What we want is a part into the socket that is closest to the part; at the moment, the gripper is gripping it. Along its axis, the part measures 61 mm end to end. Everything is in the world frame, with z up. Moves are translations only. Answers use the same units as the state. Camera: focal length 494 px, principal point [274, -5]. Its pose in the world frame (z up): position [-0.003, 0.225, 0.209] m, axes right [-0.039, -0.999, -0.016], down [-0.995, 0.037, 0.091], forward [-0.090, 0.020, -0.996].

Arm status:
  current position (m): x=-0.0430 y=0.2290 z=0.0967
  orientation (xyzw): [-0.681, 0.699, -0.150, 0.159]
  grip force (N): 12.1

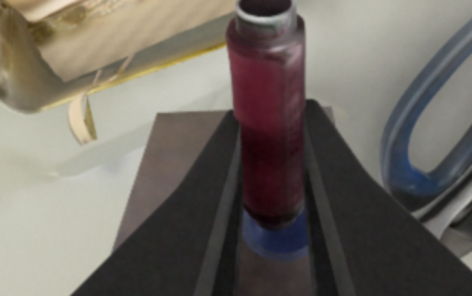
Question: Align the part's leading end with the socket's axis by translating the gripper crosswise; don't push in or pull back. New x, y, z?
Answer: x=-0.0438 y=0.2268 z=0.0991
